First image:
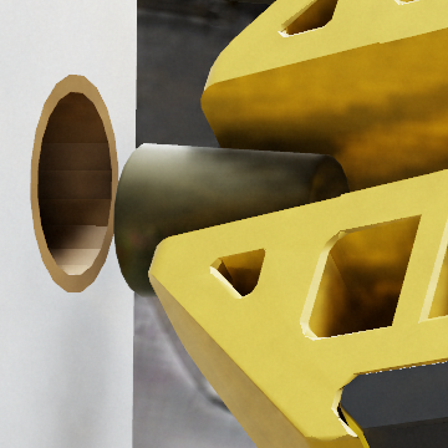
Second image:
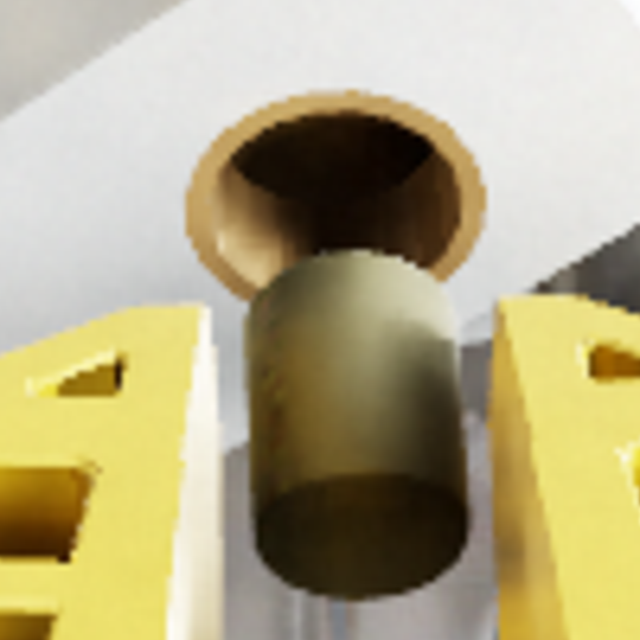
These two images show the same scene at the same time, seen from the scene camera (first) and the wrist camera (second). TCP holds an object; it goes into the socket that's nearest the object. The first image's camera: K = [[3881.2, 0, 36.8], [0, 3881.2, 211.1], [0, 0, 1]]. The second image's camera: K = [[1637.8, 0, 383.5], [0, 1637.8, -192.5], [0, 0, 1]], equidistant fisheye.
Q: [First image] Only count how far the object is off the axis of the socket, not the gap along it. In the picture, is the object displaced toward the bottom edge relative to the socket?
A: Yes
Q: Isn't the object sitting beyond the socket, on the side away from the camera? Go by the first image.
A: Yes
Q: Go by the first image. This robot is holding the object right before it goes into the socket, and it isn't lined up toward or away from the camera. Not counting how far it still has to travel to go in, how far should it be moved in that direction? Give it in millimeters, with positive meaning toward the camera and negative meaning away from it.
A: +6 mm
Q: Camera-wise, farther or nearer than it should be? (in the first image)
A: Farther
